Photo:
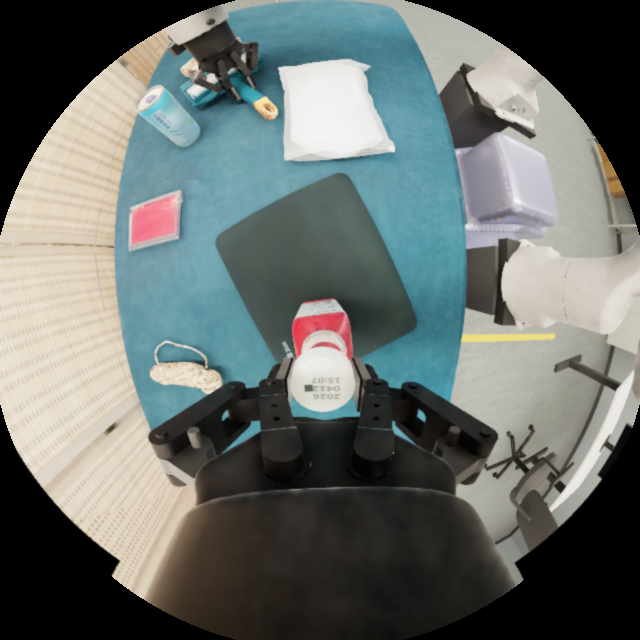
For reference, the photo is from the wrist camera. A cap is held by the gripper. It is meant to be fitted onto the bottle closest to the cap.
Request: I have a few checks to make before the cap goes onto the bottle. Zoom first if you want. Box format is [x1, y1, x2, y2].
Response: [250, 300, 380, 430]
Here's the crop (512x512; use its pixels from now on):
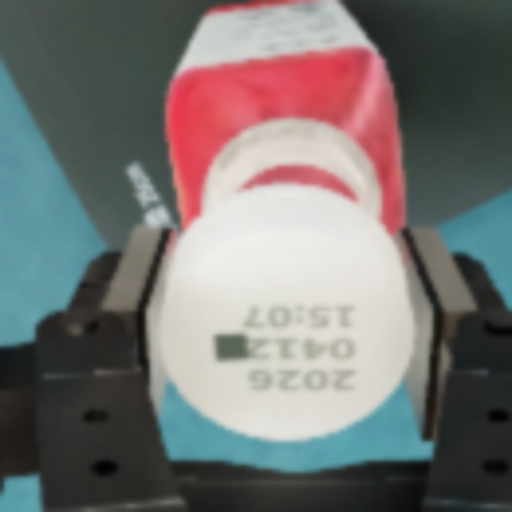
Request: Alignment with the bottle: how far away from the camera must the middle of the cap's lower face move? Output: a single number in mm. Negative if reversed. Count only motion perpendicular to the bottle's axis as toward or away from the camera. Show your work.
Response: Leading end at (285, 290), bottle at (294, 233)
Gap along the axis ≈ 34.4 mm
Pushed straight on, it lands at (282, 220)
Its miss has a component of 13.8 px toward the camera
Scale that way ≈ 4.52 px/mm
Offset = 13.8 / 4.52 = 3.1 mm
=> 3.1
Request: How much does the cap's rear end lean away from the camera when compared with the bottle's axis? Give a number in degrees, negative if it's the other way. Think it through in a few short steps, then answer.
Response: Leading end at (285, 290)
10 mm back along its center line: (286, 322)
If it were straight, that would be at (287, 317)
The difference has a component of 5.8 px away from the camera
At about 5.55 px/mm, that's 5.8 / 5.55 = 1.0 mm
Its rear end leans asin(1.0 / 10) = 6° that way, so its leading end points toward the camera
=> 6
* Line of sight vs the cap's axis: 31 degrees
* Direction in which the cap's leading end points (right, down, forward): [0.00, -0.30, 0.95]
